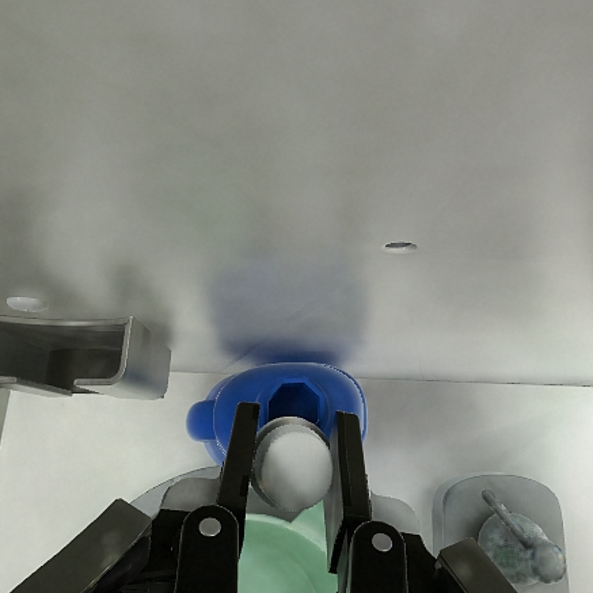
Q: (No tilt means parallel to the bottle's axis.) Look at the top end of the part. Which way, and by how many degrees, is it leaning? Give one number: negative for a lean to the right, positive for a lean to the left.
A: -4°
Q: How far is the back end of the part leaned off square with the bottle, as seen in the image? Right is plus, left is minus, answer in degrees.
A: 4°
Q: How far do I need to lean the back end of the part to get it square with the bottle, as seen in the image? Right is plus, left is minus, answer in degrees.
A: -4°
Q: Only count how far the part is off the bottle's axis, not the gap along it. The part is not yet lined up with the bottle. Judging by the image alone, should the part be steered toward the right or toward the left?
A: Toward the right
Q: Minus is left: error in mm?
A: -1 mm
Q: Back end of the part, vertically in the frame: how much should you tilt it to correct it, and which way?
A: 3°, up
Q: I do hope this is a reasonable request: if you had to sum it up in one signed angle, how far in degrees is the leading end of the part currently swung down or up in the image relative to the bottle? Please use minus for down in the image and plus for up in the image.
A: +3°
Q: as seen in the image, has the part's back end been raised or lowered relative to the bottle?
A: it's been lowered.
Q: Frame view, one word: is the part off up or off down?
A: down
